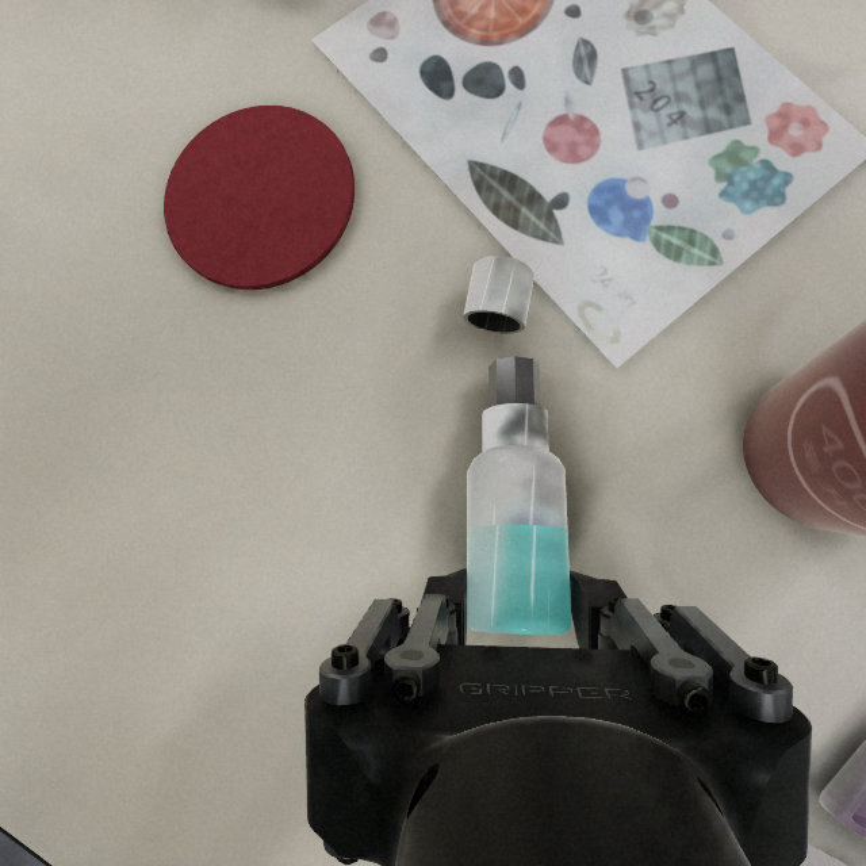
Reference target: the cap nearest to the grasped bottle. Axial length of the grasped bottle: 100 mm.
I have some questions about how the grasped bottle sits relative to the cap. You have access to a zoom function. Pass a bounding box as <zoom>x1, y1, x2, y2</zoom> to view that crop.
<zoom>360, 270, 690, 600</zoom>
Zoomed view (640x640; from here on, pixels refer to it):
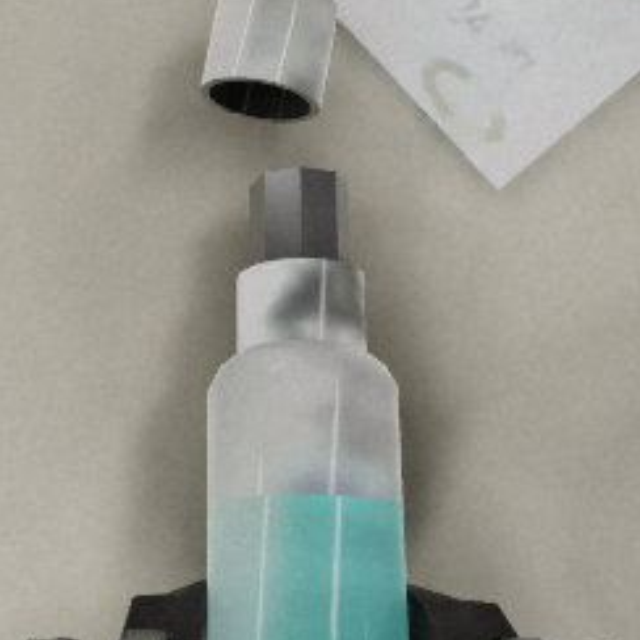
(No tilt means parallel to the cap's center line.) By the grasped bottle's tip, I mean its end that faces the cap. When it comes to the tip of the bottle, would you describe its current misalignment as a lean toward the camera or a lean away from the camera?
Away
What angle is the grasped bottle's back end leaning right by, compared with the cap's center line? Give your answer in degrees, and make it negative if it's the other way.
11
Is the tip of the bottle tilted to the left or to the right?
The tip is tilted to the left.
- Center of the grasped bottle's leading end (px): [298, 186]
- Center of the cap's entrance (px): [259, 101]
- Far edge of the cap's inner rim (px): [257, 118]
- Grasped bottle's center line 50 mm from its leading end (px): [302, 428]
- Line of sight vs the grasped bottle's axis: 68°
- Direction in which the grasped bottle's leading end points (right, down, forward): [0.02, -0.96, 0.27]
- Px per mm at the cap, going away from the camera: 1.7
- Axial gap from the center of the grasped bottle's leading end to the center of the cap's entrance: 1.5 cm
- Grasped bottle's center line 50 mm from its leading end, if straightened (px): [253, 427]
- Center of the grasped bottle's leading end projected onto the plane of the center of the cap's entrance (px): [311, 114]
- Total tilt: 13°
